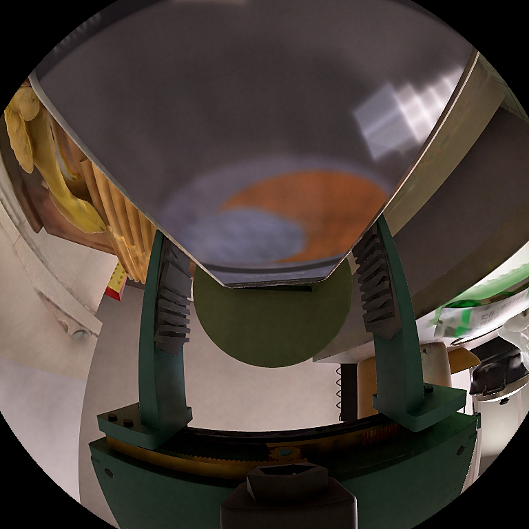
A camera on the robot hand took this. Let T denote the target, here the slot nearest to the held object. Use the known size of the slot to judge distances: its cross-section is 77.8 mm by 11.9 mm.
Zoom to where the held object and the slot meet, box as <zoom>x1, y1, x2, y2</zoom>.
<zoom>100, 80, 400, 380</zoom>
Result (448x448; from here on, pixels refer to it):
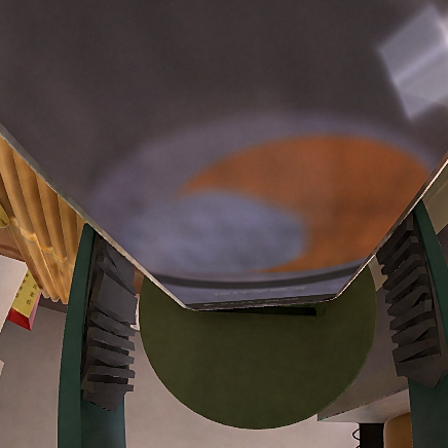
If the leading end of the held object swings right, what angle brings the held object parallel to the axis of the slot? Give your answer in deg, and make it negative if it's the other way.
1
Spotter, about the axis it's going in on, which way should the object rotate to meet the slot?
Clockwise
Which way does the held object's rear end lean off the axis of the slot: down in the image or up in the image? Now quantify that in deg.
Up, 1°
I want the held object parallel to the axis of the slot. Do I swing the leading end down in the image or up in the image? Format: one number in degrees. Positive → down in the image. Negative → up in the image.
-1
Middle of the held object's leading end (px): x=260, y=297
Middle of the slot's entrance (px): x=256, y=303
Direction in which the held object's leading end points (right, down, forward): [0.06, 0.31, 0.95]
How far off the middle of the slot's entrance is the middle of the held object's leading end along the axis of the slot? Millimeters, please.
Can't tell exactly from nearly end-on: roughly 4 to 22 mm. A side view would settle it.
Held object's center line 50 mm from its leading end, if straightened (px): x=256, y=265
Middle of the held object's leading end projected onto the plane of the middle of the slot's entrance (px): x=261, y=303
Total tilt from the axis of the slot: 2°
